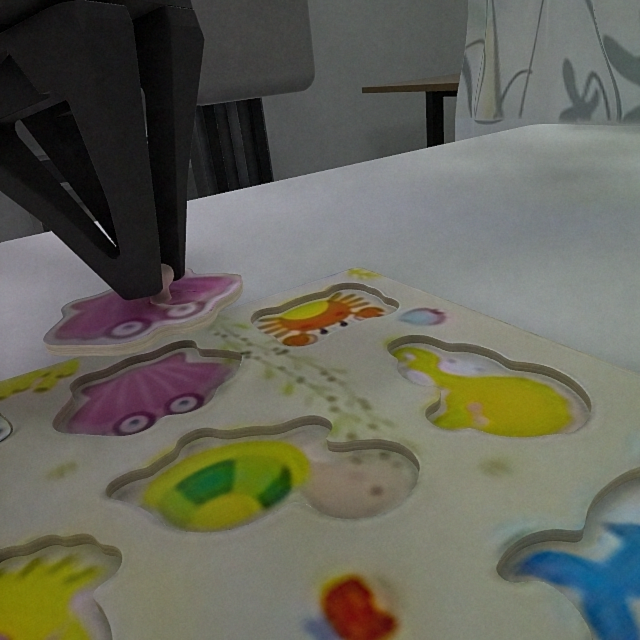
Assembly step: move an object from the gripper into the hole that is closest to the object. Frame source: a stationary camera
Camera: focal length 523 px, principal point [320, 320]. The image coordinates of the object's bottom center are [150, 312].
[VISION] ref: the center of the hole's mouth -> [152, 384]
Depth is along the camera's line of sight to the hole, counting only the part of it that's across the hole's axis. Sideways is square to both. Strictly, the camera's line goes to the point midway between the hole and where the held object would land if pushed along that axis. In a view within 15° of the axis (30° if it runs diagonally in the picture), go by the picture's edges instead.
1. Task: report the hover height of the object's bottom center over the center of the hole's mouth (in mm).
27.1 mm
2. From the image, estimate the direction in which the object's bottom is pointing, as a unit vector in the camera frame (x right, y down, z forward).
[0.12, 0.89, 0.43]
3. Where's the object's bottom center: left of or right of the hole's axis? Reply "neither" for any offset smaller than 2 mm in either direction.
Right
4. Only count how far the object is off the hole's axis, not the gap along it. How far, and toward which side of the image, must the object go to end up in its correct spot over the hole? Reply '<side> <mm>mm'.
left 6.2mm
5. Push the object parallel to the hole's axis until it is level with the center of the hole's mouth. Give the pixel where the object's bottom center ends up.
[170, 380]
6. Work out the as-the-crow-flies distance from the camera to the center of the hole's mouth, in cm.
19.6 cm
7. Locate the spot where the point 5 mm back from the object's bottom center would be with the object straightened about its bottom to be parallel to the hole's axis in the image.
[147, 298]
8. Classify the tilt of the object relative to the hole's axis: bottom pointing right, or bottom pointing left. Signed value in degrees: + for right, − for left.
0
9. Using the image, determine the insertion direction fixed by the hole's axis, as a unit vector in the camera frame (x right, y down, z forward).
[0.11, 0.90, 0.43]
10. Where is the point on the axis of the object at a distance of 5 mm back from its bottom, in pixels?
[147, 298]
